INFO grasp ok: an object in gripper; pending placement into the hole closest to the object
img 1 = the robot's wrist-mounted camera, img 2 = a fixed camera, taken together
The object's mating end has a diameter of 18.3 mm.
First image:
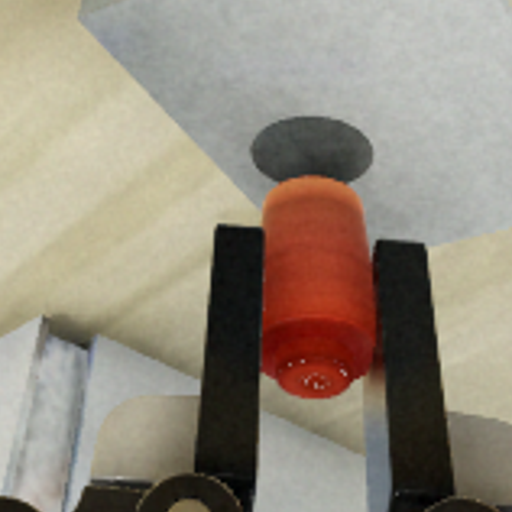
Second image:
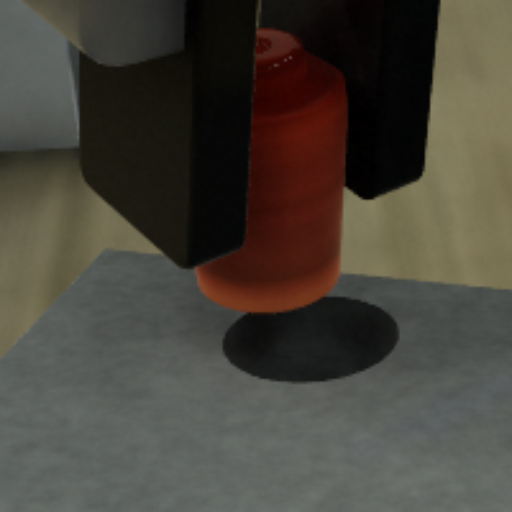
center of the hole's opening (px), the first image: [311, 154]
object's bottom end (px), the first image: [312, 207]
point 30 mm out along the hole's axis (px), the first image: [309, 341]
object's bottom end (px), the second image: [268, 277]
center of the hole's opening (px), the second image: [310, 337]
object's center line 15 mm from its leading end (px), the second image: [260, 157]
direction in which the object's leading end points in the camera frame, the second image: [0.12, 0.85, 0.50]
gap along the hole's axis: 5.6 mm
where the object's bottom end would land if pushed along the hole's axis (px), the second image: [273, 321]
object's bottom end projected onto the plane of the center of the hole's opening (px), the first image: [313, 176]
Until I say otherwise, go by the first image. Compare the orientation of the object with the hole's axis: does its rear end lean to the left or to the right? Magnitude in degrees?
1° right
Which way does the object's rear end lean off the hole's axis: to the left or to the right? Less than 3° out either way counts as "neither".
neither
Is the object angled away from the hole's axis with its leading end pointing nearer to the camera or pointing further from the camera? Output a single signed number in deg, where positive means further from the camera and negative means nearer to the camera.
4
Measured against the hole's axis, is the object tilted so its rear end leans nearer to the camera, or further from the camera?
nearer
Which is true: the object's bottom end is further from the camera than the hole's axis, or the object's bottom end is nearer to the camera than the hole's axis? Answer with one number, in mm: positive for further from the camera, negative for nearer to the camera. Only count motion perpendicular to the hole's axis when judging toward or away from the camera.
5.9
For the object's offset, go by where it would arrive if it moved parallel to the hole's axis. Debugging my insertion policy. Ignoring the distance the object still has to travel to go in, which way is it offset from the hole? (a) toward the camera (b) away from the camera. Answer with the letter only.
b
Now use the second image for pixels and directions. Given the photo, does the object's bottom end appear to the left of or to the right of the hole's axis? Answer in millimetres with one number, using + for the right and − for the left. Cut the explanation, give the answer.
-3.8
